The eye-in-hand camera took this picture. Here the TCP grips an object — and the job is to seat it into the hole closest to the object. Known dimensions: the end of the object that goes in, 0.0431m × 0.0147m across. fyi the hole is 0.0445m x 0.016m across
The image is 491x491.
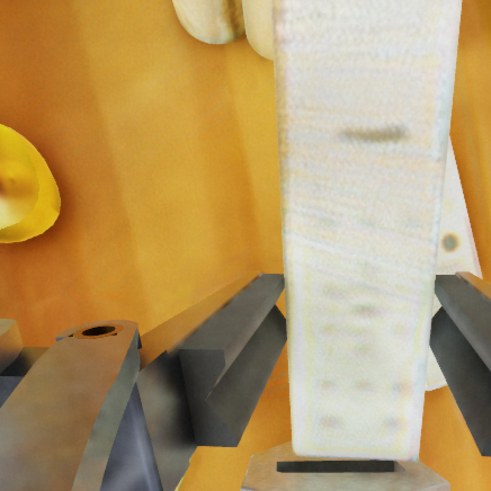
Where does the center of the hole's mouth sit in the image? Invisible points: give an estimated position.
(340, 466)
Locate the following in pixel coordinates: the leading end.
(354, 451)
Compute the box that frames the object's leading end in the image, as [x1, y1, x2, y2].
[293, 439, 418, 464]
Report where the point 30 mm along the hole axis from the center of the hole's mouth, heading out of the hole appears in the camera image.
(341, 381)
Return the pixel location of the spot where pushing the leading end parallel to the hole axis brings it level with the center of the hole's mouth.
(354, 467)
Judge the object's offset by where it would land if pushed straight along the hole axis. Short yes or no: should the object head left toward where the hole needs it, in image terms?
Yes
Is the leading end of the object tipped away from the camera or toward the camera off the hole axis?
away
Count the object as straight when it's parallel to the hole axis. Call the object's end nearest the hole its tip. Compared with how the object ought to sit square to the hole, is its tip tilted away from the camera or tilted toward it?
Away from the camera
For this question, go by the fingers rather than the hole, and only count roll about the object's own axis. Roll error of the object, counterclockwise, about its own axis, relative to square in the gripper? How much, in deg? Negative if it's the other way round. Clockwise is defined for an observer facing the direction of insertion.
0
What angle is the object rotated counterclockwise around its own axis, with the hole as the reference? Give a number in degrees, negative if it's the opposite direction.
-10
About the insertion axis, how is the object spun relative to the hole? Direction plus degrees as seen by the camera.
CW 10°
